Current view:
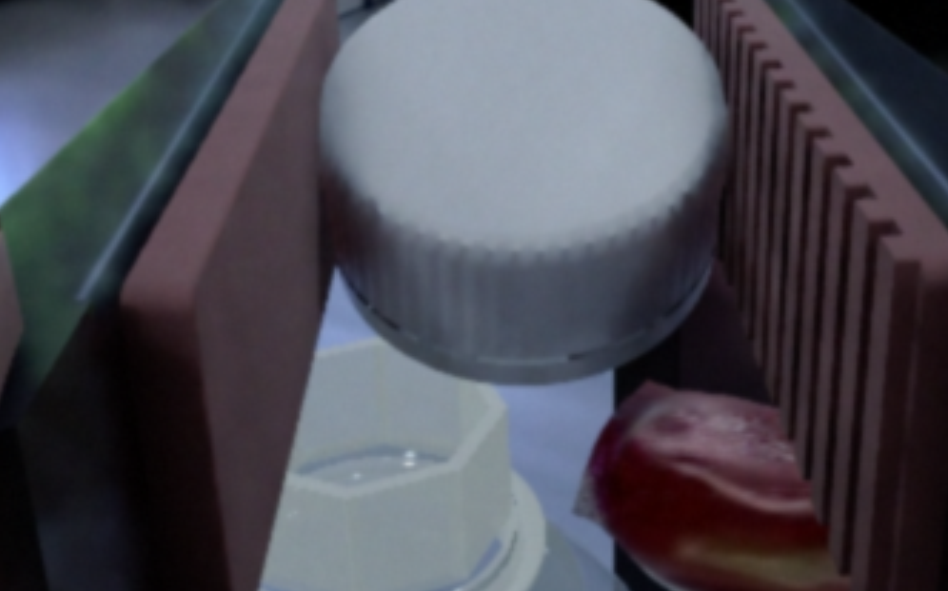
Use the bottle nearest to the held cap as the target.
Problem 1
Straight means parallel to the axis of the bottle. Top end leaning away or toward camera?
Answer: toward
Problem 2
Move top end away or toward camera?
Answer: away
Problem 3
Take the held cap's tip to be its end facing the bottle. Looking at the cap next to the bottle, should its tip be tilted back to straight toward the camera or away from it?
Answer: Its tip should be tilted back toward the camera.
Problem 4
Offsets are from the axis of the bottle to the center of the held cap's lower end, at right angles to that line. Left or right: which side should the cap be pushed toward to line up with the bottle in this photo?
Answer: left
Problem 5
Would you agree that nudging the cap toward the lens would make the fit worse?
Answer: Yes
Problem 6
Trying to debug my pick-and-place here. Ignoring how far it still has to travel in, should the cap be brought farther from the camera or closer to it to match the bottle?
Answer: Farther
